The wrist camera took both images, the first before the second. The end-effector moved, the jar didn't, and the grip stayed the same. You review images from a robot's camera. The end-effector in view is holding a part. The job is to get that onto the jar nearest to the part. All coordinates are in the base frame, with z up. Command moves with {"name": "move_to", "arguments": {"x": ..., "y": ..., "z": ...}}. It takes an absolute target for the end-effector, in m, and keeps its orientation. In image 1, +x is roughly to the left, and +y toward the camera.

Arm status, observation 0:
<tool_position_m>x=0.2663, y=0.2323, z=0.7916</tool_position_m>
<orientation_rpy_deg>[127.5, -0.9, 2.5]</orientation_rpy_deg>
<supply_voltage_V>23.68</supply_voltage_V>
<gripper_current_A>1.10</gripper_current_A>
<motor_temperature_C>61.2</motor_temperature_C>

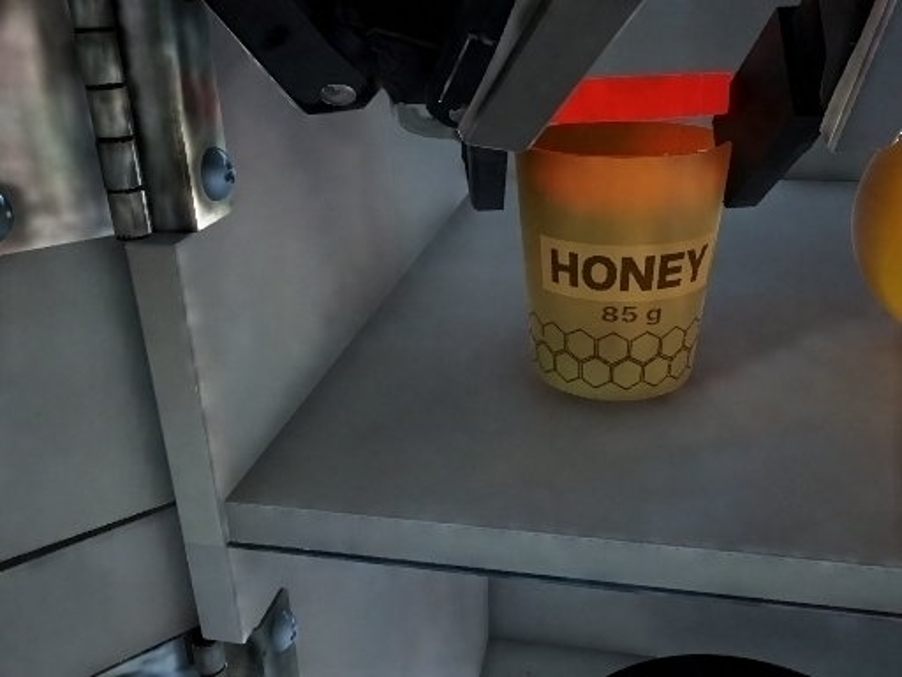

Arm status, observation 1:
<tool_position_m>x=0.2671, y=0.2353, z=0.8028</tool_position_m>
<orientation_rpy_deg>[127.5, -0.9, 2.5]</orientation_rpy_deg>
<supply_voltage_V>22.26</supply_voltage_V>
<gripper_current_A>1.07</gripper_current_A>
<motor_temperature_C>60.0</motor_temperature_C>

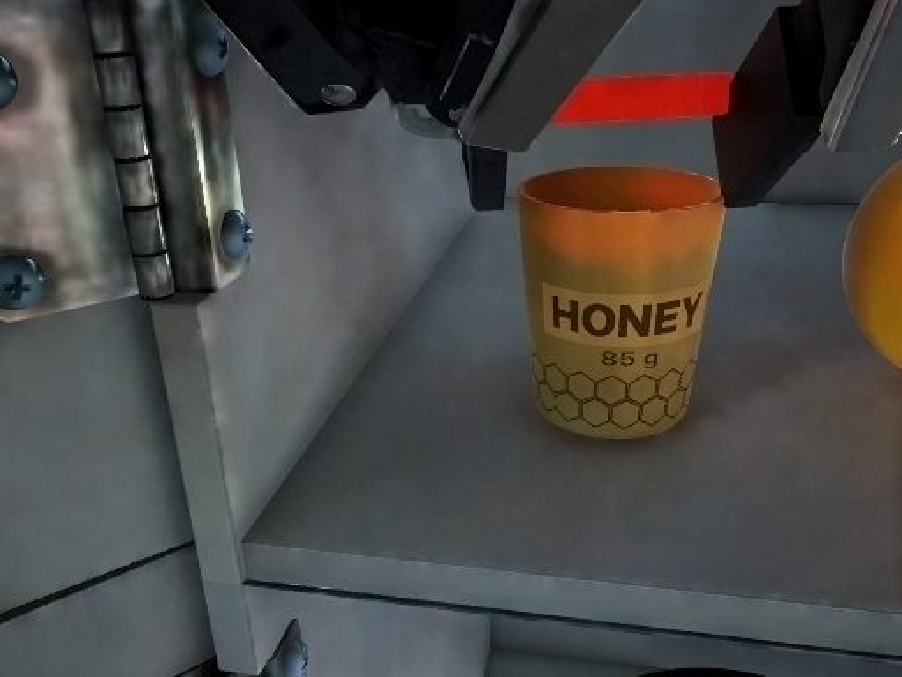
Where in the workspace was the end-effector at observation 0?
x=0.2663, y=0.2323, z=0.7916
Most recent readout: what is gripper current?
1.07 A
